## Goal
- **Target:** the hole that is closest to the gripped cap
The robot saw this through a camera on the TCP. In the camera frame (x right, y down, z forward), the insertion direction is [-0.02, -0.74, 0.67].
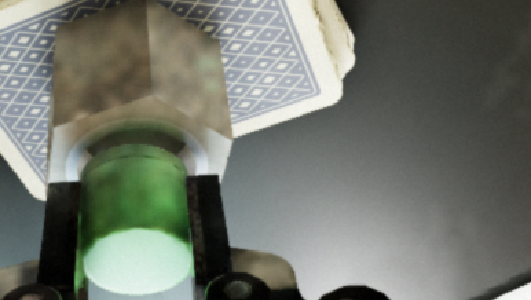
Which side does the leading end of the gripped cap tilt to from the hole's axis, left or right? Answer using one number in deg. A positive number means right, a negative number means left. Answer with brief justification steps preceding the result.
Leading end at [134, 182]
20 mm back along its center line: [137, 253]
If it were straight, that would be at [137, 251]
The difference has a component of 0.2 px left
At about 4.75 px/mm, that's 0.2 / 4.75 = 0.0 mm
Its back end leans asin(0.0 / 20) = 0° that way
Answer: 0

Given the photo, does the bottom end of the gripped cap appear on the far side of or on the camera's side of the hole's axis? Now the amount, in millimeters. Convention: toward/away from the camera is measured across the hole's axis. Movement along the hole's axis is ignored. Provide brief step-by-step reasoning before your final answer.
Leading end at [134, 182], hole at [136, 170]
Gap along the axis ≈ 1.3 mm
Pushed straight in, it lands at [133, 178]
Its miss has a component of 7.6 px away from the camera
Scale that way ≈ 3.11 px/mm
Offset = 7.6 / 3.11 = 2.4 mm
Answer: 2.4 mm to the far side

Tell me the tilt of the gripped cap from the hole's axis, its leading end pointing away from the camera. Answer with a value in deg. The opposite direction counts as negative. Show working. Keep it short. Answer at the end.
If it were straight, the gripped cap would be seen about 46° from end-on
It's seen about 48° from end-on
Its back end leans 48 - 46 = 2° away from the camera, so its leading end points towards the camera
Answer: -2

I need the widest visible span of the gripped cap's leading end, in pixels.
111

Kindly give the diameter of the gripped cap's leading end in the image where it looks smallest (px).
74

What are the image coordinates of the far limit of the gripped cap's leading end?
[135, 218]

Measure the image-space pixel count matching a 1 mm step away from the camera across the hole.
3.1

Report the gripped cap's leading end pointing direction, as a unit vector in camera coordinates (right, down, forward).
[-0.02, -0.76, 0.65]

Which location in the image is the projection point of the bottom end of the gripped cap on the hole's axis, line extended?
[137, 174]

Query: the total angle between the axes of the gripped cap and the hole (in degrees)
2
